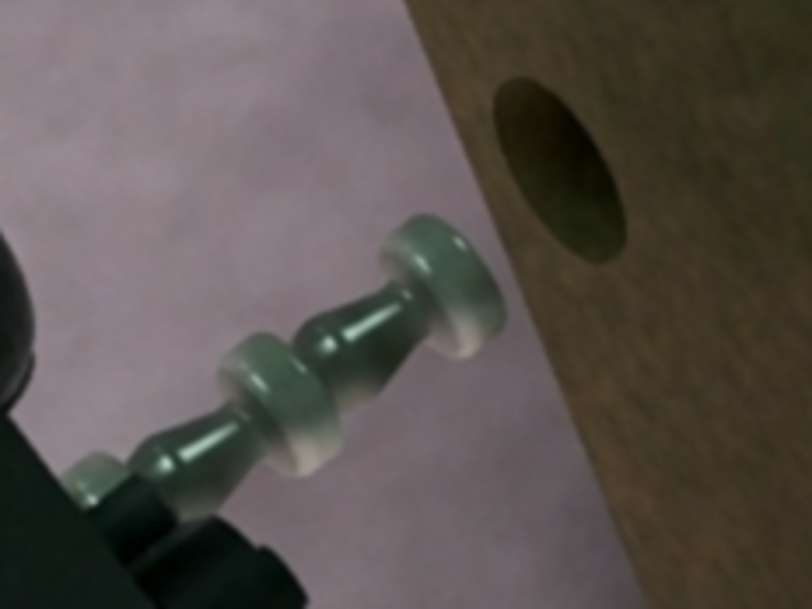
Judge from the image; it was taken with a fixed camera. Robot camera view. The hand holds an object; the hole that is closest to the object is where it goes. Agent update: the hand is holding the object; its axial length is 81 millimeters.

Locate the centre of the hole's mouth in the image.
[559, 171]
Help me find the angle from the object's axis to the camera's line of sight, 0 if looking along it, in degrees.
74
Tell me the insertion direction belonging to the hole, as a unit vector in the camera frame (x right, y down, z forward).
[0.81, -0.48, 0.35]
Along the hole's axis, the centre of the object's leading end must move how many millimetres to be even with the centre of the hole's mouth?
13.7 mm
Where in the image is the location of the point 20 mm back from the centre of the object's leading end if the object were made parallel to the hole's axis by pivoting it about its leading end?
[264, 387]
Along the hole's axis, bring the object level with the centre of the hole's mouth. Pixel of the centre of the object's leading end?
[603, 185]
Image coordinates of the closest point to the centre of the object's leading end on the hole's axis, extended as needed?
[423, 251]
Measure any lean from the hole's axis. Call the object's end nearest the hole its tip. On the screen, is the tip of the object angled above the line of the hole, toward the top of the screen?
Yes
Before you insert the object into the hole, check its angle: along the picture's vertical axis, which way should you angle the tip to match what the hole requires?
Down
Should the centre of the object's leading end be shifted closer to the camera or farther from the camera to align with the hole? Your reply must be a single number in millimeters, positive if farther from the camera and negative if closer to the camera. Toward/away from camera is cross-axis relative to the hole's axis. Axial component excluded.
+6.1
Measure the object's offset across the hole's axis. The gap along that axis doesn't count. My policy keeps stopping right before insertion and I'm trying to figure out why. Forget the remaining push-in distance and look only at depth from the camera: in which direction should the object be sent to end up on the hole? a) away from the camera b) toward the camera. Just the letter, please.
a
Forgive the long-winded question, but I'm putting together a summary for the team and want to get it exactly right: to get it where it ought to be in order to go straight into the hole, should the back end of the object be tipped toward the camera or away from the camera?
Toward
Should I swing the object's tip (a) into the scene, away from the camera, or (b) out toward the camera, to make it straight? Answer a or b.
a
